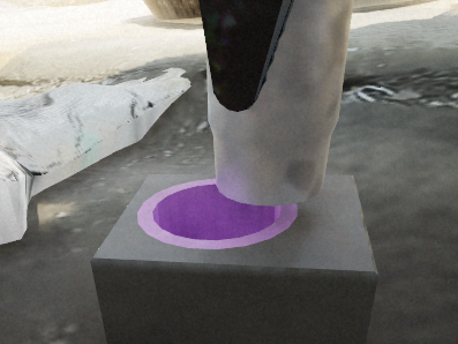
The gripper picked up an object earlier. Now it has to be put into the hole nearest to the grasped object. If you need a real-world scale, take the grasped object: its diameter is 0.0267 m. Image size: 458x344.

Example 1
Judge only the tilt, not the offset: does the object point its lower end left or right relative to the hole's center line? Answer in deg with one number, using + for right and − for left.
-1

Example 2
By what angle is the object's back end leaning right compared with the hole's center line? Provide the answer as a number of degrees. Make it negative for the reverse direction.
1

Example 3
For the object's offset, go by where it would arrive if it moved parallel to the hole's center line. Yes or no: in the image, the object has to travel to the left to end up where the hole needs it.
Yes

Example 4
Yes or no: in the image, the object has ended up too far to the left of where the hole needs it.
No

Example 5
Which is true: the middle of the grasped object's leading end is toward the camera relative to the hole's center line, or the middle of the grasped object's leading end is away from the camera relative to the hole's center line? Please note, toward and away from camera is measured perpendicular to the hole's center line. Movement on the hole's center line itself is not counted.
toward

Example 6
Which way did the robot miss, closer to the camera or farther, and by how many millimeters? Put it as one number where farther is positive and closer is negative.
-1.1 mm

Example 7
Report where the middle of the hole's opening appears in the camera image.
[215, 209]

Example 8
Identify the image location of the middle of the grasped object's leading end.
[268, 183]

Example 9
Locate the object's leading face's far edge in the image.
[266, 163]

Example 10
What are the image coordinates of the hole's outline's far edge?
[218, 183]

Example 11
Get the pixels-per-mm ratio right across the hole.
4.1

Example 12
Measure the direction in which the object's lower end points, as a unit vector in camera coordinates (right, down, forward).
[0.07, 0.83, 0.56]

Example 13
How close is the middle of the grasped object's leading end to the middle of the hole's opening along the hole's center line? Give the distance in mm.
6.8 mm

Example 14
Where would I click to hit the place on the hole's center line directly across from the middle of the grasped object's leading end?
[214, 182]

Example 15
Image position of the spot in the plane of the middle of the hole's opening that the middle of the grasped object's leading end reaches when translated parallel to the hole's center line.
[267, 209]

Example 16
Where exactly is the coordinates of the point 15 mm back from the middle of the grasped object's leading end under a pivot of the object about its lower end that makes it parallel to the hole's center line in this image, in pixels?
[270, 117]

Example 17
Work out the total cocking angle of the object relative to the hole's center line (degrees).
1
